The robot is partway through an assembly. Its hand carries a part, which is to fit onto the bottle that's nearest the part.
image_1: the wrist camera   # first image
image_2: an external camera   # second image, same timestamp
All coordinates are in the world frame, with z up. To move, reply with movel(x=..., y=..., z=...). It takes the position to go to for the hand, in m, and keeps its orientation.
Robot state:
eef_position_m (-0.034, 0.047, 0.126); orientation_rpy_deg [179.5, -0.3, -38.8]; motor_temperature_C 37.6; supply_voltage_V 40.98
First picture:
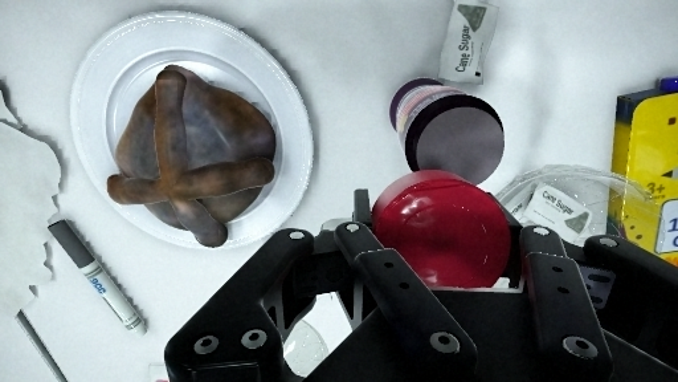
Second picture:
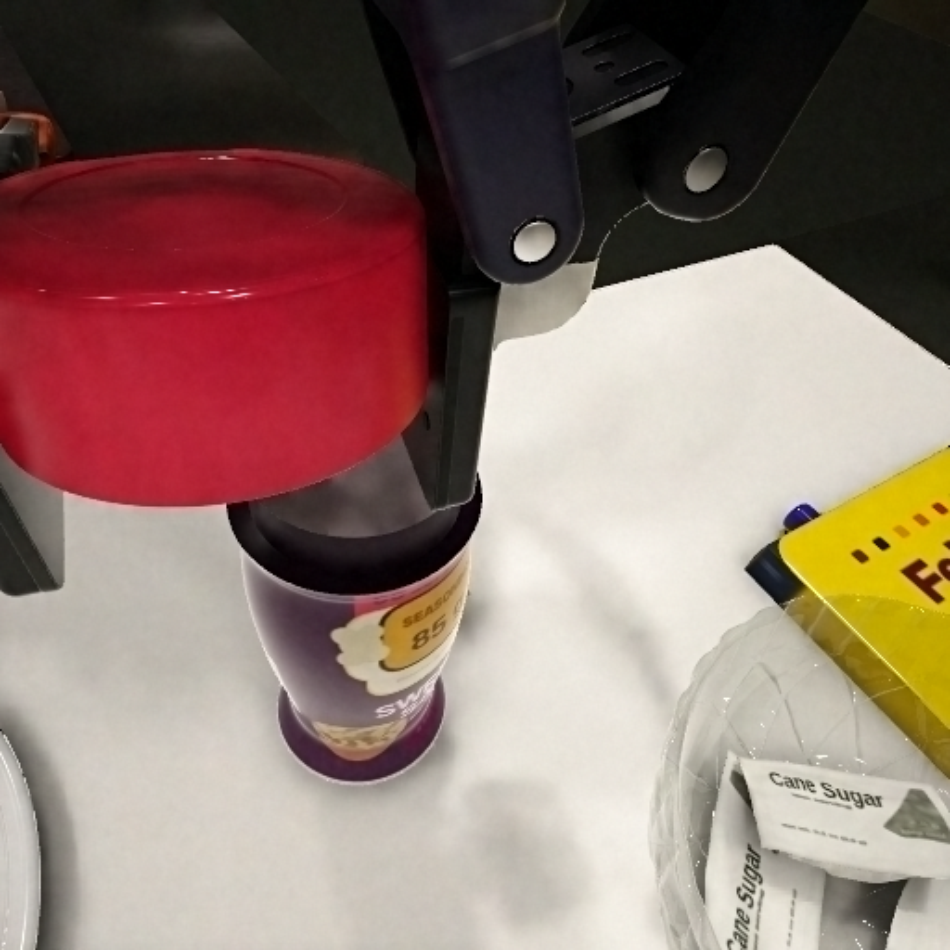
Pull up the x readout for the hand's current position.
-0.034 m
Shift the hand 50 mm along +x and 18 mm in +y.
movel(x=0.016, y=0.065, z=0.126)
